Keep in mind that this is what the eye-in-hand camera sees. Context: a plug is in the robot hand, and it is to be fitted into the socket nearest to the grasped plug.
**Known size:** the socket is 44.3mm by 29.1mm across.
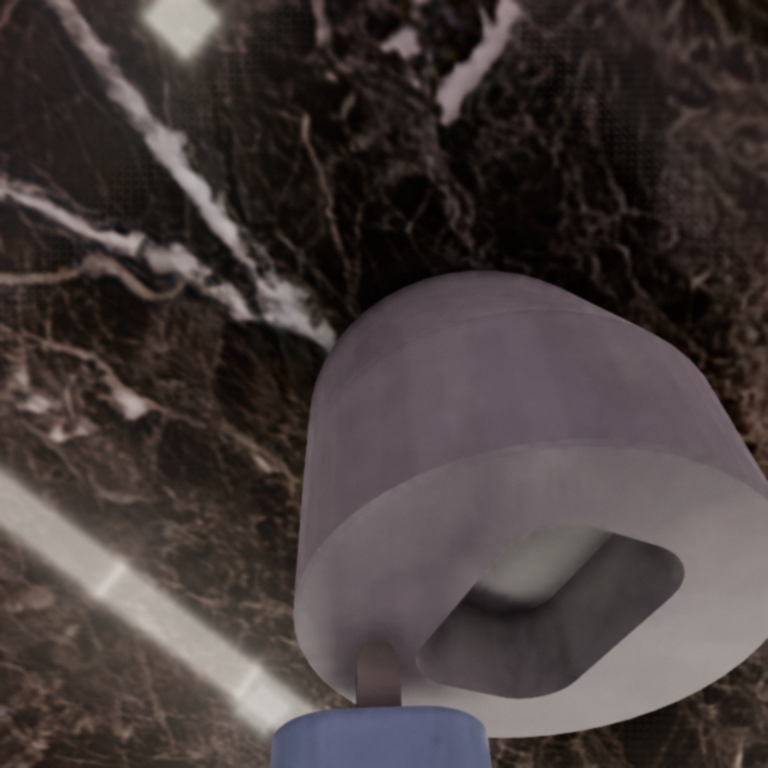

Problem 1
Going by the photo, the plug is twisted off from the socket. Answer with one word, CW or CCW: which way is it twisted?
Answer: CCW

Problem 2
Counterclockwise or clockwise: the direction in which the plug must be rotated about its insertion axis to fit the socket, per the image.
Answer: clockwise

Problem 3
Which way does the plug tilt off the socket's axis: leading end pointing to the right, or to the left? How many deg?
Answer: 0.1° left

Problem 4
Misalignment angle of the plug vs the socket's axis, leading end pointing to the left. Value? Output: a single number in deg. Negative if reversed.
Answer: 0.1

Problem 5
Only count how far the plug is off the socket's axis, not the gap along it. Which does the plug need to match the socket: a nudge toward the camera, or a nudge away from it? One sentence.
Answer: It needs a nudge toward the camera.

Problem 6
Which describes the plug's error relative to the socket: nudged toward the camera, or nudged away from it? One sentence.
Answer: It's nudged away from the camera.

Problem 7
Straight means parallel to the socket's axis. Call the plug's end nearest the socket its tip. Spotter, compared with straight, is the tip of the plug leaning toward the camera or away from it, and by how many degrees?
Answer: Toward the camera, 2.6°

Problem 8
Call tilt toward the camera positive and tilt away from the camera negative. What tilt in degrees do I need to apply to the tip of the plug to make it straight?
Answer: -2.6°
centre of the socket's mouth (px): (542, 622)
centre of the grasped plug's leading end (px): (377, 664)
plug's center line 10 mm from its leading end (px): (379, 730)
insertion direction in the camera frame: [-0.03, -0.63, 0.78]
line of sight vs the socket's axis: 58.3°
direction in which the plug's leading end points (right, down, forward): [-0.04, -0.66, 0.75]
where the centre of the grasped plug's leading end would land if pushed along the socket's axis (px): (377, 645)
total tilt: 2.6°
